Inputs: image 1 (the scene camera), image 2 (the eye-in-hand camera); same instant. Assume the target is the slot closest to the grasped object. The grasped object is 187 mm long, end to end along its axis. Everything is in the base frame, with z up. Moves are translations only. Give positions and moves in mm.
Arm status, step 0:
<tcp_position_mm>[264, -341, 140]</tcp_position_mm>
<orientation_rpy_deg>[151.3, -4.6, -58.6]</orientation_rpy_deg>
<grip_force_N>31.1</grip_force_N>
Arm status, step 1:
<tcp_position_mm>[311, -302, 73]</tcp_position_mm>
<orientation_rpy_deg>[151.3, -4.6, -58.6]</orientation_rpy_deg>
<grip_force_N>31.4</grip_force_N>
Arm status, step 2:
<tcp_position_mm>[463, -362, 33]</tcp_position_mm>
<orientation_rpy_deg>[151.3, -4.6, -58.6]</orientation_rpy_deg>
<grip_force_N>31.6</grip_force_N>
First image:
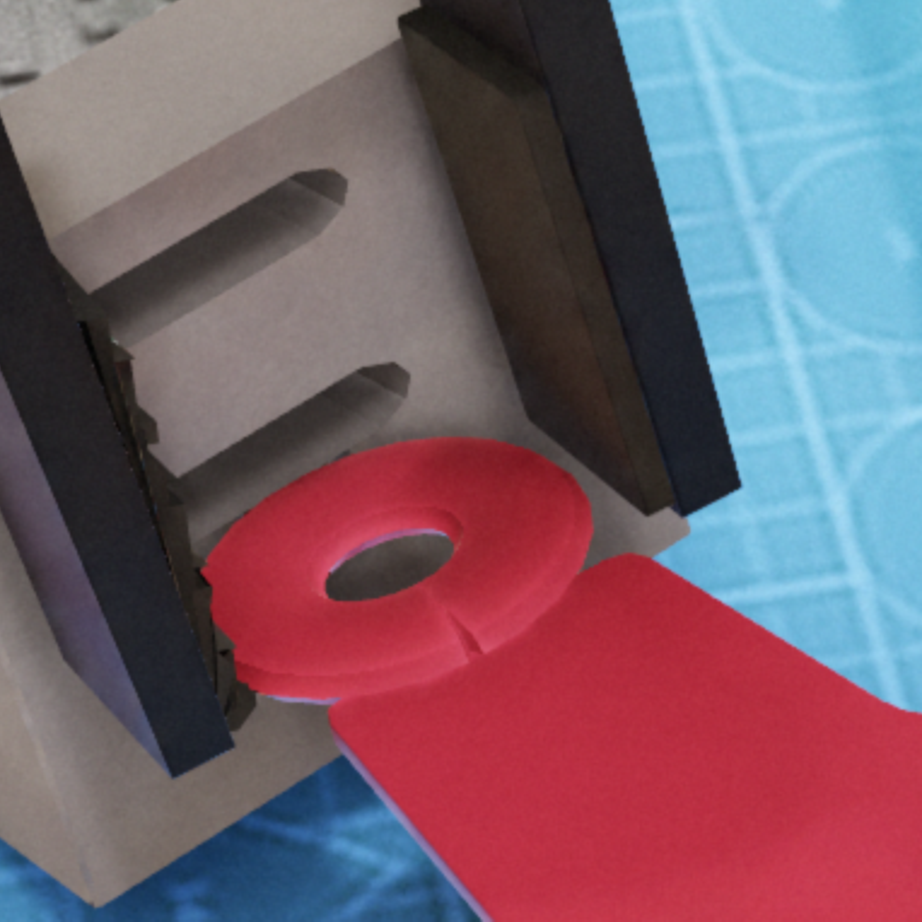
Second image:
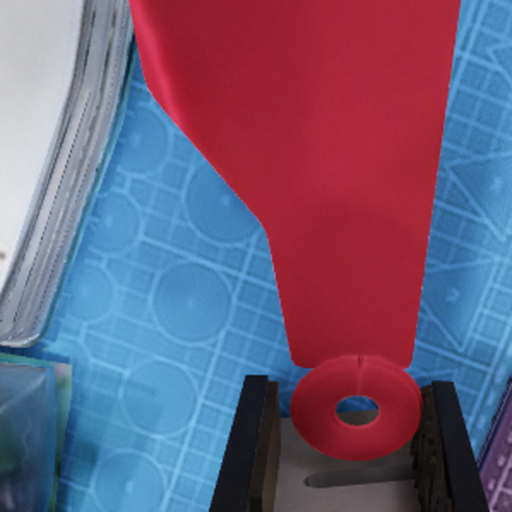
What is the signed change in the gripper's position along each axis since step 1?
[152, -60, -40]

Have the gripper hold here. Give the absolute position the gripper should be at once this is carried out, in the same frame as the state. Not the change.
[463, -362, 33]

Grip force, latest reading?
31.6 N
